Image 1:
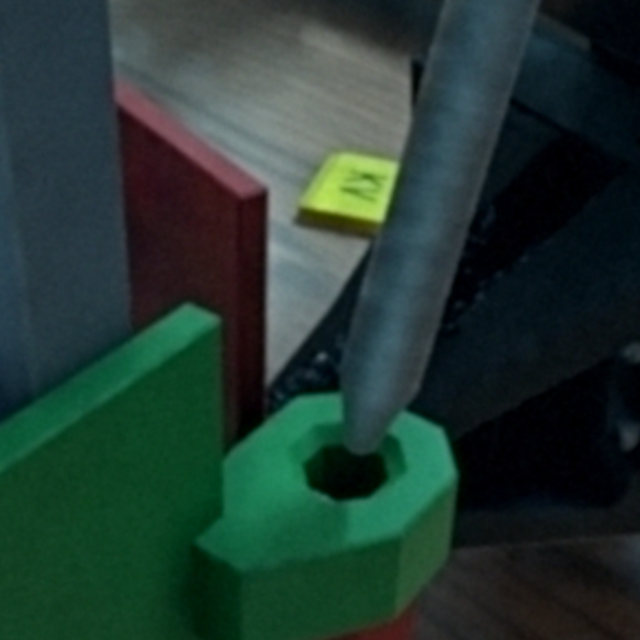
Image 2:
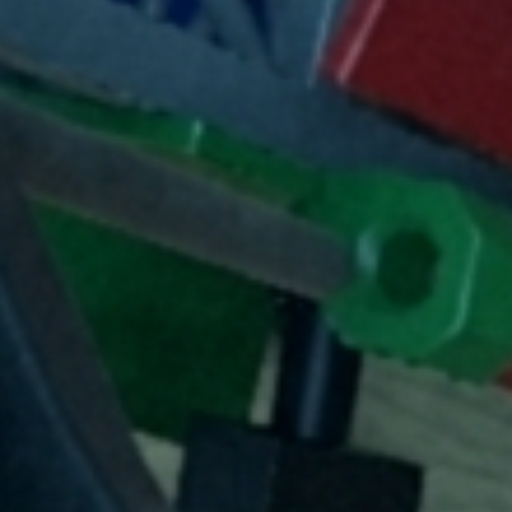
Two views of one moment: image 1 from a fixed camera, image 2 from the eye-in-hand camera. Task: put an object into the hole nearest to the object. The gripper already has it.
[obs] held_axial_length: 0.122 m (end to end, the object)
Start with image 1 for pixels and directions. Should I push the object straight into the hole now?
No. Tilt the object's rear end 12 degrees left and 14 degrees towards the camera, pivoting on its leading end. Move the object 0.8 mm left and 3.0 mm away from the camera. Then push it straight in.
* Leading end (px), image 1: (357, 448)
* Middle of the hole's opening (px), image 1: (346, 460)
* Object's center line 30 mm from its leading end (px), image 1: (471, 68)
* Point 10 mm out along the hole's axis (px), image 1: (352, 360)
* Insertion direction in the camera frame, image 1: [-0.12, 0.83, 0.55]
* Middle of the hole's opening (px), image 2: (396, 263)
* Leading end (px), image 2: (345, 273)
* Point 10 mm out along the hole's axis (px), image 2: (324, 234)
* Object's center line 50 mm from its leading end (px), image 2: (93, 176)
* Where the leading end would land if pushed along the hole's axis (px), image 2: (373, 284)
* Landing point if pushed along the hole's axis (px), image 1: (355, 486)
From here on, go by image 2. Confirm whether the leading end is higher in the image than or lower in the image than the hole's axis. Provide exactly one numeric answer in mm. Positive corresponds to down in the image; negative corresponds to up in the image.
2.5
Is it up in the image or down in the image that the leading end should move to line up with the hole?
Up
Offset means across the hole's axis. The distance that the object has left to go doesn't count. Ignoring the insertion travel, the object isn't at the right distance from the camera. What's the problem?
It's too far from the camera.
